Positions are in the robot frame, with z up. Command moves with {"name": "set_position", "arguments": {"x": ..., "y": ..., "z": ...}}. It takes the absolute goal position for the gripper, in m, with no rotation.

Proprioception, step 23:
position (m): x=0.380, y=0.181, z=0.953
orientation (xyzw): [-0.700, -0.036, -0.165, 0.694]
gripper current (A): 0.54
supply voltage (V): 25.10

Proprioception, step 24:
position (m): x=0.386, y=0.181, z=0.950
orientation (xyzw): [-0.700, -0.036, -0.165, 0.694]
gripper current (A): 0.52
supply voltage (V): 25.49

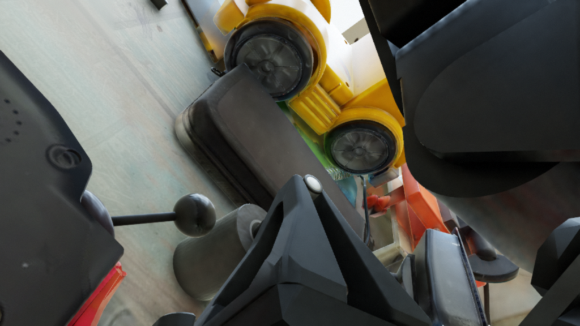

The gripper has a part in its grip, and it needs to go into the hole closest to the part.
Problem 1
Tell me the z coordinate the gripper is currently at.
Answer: 0.950
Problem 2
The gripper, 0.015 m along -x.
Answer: {"name": "set_position", "arguments": {"x": 0.371, "y": 0.181, "z": 0.950}}
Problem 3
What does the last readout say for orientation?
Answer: [-0.700, -0.036, -0.165, 0.694]
